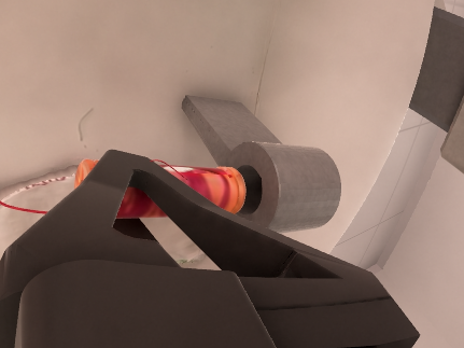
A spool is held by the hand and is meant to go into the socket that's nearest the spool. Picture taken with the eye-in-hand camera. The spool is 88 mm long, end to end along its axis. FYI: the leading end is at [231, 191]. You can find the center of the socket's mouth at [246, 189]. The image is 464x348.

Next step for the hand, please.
Tilt the spool's tail end 4.9° away from the camera, pivoting on its leading end. Shift the spool 0.6 mm up in the image. Then push it straight in.
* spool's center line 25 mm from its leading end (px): [176, 191]
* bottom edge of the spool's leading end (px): [231, 215]
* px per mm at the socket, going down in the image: 2.5
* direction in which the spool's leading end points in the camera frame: [0.82, 0.02, 0.57]
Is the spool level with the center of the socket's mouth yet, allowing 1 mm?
no
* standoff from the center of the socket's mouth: 7.3 mm
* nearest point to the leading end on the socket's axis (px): [231, 189]
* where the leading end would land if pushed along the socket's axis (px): [245, 191]
